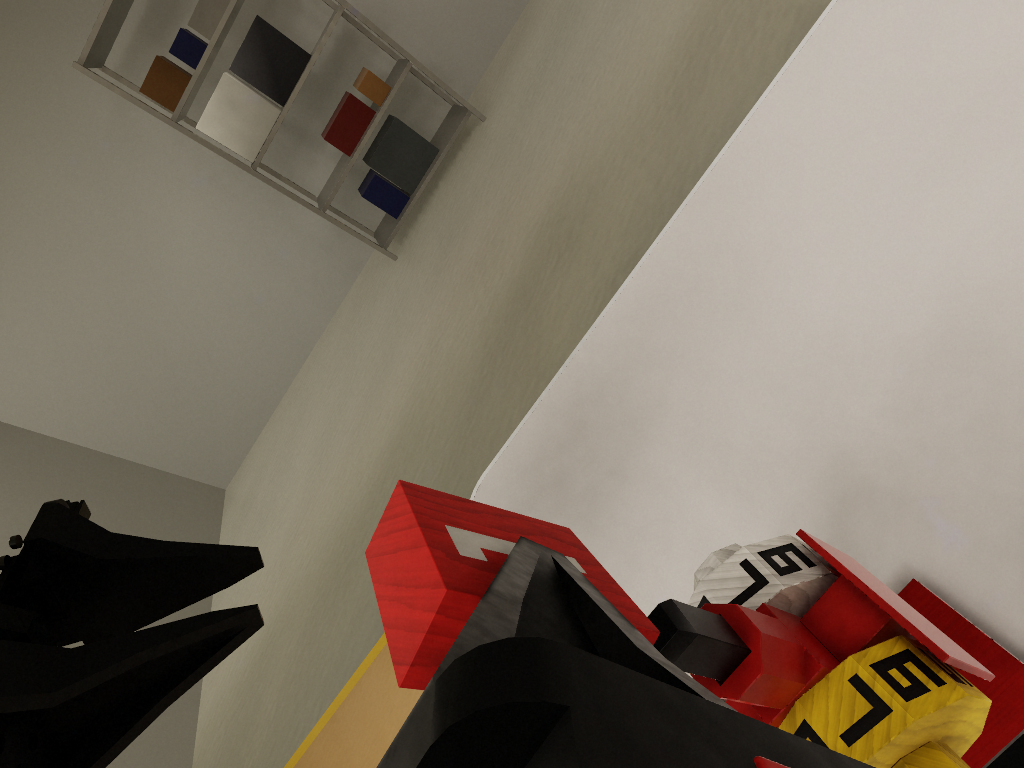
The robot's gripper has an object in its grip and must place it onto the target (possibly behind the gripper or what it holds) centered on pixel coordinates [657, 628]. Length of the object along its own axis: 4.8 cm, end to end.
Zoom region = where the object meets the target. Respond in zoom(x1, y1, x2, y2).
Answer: zoom(450, 478, 740, 768)
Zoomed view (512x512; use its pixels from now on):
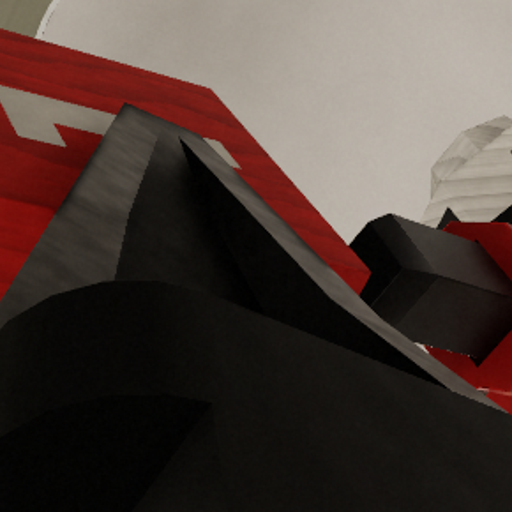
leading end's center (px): (248, 230)
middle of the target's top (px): (366, 265)
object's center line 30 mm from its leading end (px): (50, 189)
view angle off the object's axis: 50°
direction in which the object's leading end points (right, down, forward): [0.83, 0.34, 0.45]
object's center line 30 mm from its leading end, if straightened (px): (70, 178)
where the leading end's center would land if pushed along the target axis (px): (366, 265)
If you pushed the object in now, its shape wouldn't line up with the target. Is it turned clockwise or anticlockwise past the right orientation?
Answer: It's turned anticlockwise past it.
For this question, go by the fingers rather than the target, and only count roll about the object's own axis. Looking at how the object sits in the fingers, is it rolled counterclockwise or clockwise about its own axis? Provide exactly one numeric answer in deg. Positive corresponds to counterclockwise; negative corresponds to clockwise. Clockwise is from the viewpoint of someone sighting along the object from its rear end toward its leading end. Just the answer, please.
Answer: 10
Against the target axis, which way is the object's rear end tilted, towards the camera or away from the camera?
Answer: away
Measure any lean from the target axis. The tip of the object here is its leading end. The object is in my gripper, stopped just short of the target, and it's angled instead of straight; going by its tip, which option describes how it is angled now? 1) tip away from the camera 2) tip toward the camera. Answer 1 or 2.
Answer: 2
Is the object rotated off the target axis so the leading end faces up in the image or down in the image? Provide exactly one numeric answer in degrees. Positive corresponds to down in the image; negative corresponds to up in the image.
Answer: -3
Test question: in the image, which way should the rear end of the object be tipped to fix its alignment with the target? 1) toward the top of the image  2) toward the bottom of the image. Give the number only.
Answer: 1
